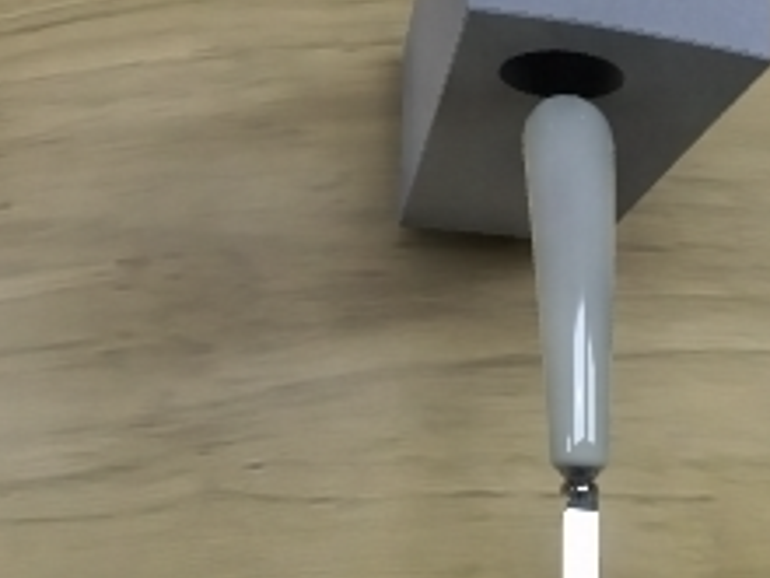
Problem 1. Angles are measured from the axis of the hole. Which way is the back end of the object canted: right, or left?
It's canted right.
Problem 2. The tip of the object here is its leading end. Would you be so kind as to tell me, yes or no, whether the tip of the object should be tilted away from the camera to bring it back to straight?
No
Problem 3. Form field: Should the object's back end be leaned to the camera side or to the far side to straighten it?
The back end should be leaned 6° to the far side.
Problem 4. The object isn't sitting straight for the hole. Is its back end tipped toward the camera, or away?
Toward
